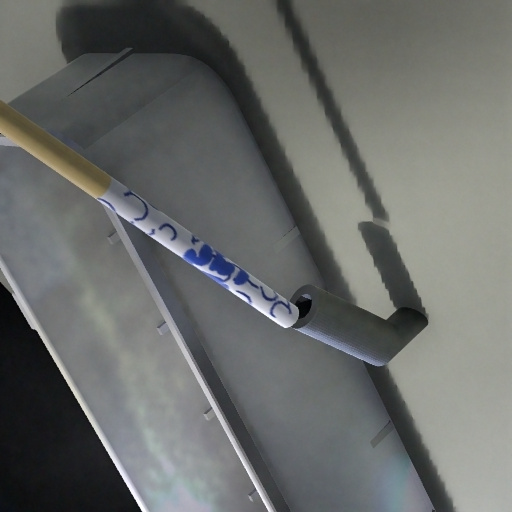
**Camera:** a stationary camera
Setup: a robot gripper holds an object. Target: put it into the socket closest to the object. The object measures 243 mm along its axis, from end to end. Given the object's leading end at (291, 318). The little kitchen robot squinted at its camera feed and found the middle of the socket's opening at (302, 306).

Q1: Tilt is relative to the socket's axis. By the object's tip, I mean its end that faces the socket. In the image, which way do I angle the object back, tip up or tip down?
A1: Tip up

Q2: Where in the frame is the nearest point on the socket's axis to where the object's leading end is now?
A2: (285, 298)

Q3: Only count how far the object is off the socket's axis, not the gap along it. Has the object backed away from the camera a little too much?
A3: No

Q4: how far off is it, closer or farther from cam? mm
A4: closer, 6.5 mm

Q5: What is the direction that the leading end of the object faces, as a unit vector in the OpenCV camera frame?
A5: [0.68, 0.48, 0.55]

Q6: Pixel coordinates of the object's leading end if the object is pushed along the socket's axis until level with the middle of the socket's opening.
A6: (308, 326)
